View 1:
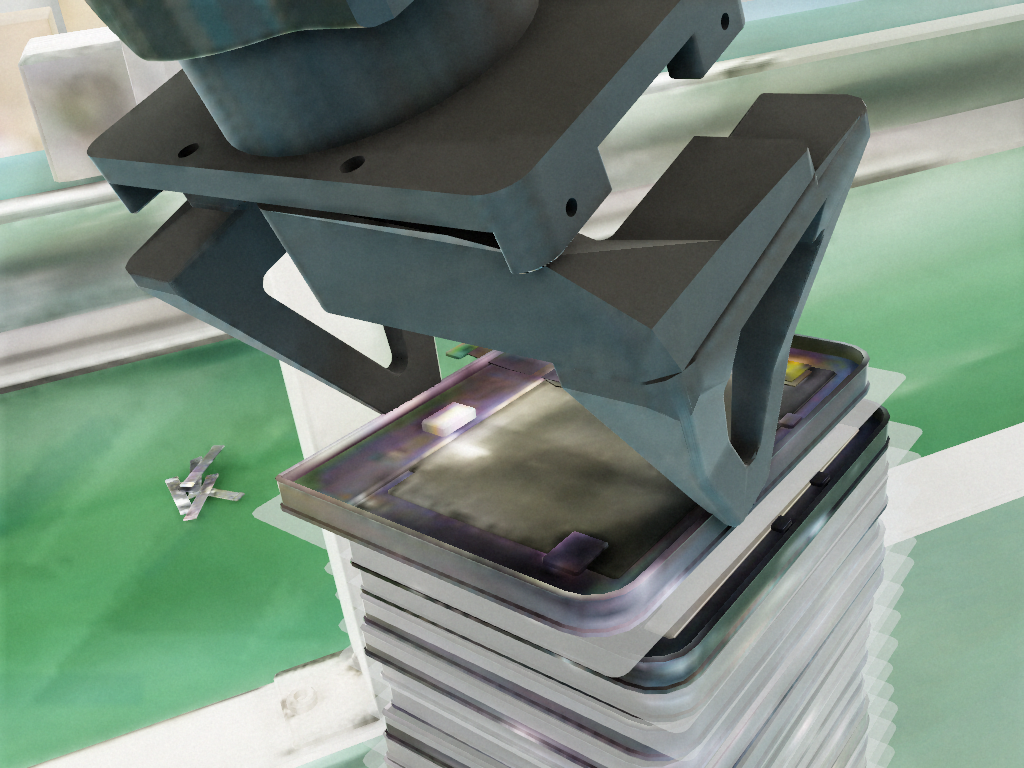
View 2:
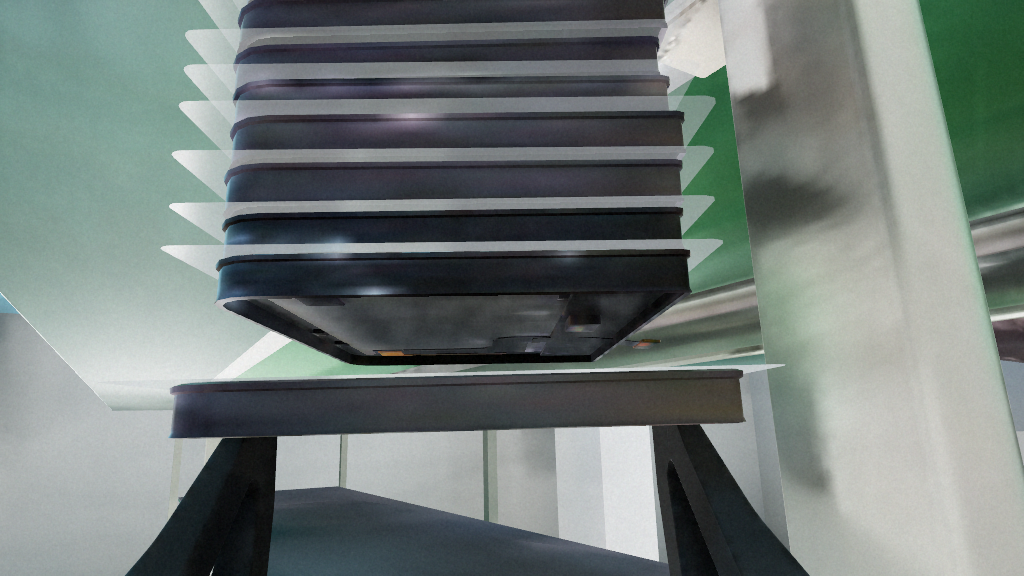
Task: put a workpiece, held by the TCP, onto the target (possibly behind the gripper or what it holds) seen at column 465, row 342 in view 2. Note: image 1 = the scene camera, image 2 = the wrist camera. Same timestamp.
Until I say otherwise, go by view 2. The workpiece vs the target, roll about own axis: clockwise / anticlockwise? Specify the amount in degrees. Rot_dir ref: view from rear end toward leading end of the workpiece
Clockwise, 1°

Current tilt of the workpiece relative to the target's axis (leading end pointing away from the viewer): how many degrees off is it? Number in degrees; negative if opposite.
-1

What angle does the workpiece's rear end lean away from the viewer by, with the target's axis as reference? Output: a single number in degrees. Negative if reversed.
+1

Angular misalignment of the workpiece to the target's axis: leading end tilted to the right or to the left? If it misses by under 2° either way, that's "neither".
neither

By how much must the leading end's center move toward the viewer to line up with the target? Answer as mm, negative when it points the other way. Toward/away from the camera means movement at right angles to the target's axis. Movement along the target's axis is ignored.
-14.7
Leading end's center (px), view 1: [596, 440]
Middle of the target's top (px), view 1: [636, 467]
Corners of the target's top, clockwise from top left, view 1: [340, 537], [617, 345], [904, 404], [670, 676]
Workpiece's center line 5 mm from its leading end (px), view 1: [594, 422]
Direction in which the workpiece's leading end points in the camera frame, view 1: [0.11, 0.90, 0.43]
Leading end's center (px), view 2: [467, 393]
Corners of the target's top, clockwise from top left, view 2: [190, 300], [697, 289], [595, 362], [351, 368]
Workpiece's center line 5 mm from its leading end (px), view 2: [467, 414]
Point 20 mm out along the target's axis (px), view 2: [465, 416]
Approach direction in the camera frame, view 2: [-0.03, -0.97, 0.23]
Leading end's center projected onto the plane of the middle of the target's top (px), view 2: [466, 334]
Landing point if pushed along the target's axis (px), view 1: [600, 493]

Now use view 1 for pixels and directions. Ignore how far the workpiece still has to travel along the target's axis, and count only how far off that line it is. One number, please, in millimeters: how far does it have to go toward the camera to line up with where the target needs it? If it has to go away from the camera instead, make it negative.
-11.3 mm

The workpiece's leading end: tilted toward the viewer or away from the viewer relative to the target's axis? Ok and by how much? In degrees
Toward, 1°

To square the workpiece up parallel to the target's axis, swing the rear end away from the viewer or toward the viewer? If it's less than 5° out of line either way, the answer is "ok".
ok
